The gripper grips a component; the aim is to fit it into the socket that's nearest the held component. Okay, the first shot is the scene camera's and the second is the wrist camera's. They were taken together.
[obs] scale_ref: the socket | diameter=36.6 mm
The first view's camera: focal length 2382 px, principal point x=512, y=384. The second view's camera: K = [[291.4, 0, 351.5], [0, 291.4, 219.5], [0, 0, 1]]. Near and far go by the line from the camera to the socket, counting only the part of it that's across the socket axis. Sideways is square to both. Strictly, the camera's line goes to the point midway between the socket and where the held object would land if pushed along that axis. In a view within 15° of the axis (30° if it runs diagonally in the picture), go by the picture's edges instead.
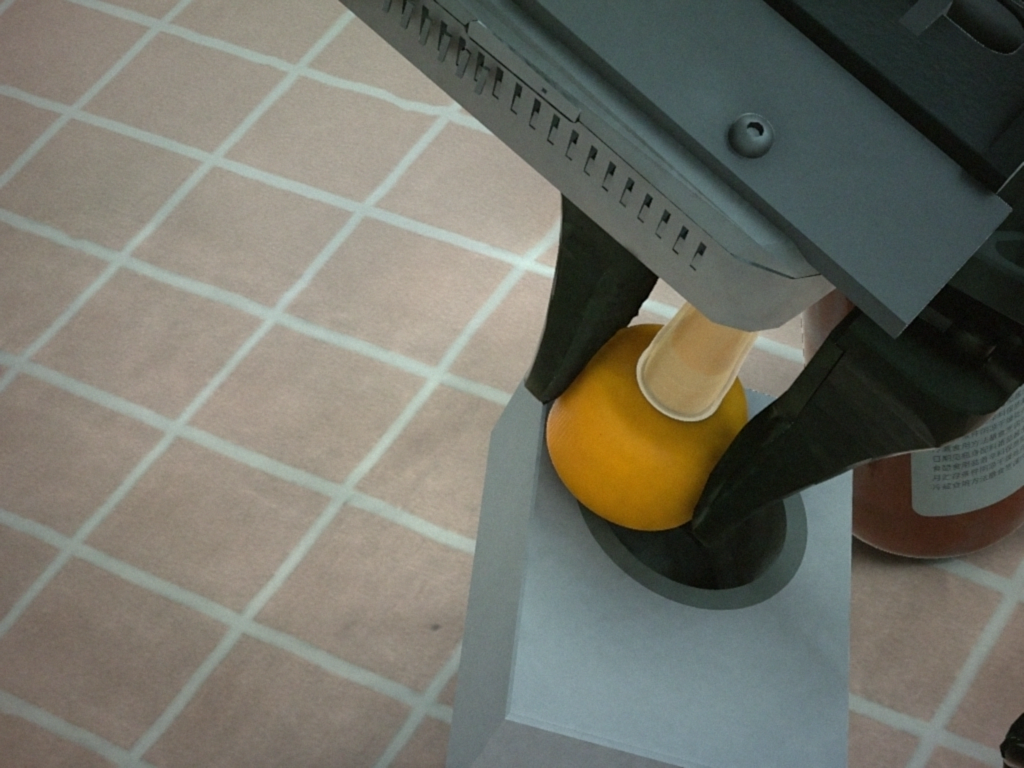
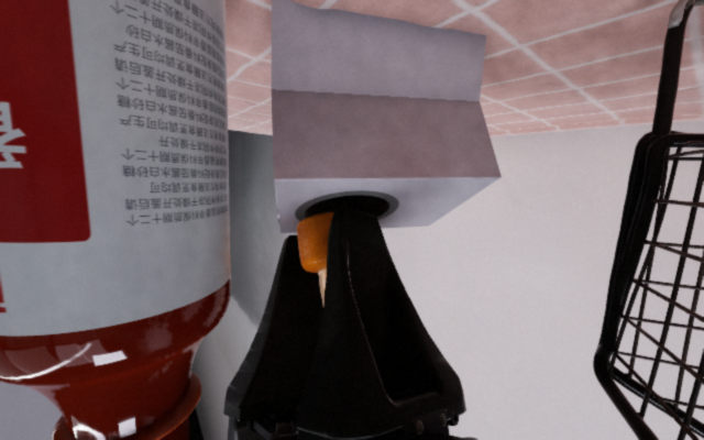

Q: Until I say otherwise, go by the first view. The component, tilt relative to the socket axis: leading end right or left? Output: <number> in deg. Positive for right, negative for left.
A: -1

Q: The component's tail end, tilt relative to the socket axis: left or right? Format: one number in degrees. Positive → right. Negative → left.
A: +1

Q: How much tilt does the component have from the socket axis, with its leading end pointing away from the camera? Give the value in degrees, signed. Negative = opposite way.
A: 0

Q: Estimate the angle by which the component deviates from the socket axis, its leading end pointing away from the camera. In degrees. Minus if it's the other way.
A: 0
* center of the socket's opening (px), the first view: x=692, y=499
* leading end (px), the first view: x=630, y=452
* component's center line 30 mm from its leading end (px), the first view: x=699, y=358
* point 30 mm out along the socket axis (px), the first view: x=761, y=404
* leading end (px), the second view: x=331, y=223
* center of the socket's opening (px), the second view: x=347, y=211
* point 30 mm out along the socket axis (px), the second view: x=355, y=282
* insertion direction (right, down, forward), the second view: [-0.11, -0.95, 0.30]
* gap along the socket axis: 1.0 mm
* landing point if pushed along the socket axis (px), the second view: x=331, y=221
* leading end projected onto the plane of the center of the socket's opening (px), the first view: x=628, y=456

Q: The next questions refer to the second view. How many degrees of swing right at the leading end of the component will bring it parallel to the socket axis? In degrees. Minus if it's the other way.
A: +1
